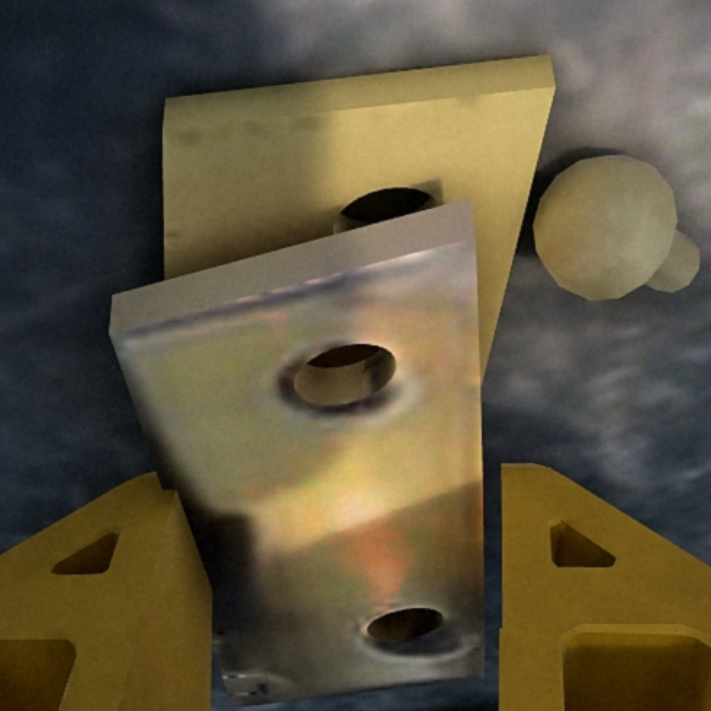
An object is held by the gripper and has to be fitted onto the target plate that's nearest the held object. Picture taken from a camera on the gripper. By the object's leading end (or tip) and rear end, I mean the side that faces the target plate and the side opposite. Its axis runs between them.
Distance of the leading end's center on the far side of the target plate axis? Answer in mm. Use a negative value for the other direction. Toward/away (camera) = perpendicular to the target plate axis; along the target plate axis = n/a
7.2
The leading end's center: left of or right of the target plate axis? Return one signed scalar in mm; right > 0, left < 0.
0.5
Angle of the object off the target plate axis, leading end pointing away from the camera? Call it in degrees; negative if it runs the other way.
-1
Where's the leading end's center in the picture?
(325, 496)
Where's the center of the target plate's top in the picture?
(318, 407)
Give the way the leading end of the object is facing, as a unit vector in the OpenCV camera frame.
[-0.01, -0.80, 0.60]
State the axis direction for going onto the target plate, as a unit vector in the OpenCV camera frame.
[-0.01, -0.79, 0.62]
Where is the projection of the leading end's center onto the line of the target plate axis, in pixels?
(319, 448)
